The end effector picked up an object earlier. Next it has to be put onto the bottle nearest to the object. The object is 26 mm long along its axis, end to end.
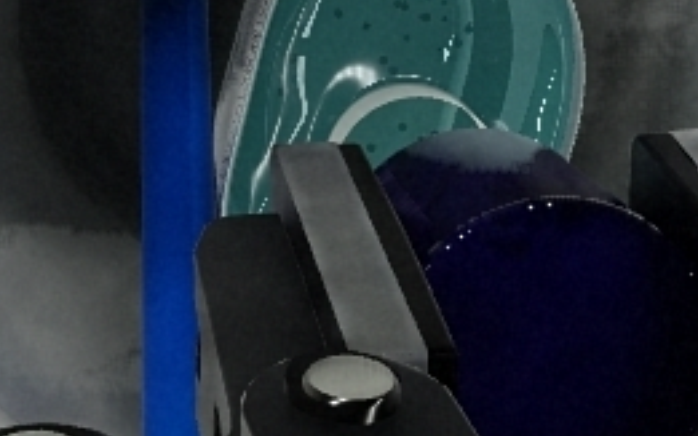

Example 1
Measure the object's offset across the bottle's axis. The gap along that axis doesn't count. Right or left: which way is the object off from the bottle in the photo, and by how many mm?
Right, 3.2 mm

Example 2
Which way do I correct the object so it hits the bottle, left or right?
left

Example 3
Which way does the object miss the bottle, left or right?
right

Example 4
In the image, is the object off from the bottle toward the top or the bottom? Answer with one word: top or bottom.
bottom

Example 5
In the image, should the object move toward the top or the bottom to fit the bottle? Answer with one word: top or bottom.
top

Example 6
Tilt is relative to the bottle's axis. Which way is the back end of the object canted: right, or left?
It's canted right.

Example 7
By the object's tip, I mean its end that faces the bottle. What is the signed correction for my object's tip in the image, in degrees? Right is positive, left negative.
6°

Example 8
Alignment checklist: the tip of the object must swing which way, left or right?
right

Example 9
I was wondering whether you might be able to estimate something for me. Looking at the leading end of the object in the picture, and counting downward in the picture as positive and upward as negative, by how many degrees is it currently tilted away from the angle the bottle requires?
-5°

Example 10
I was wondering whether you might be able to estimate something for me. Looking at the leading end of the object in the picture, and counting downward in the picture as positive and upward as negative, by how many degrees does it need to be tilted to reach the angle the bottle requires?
+5°
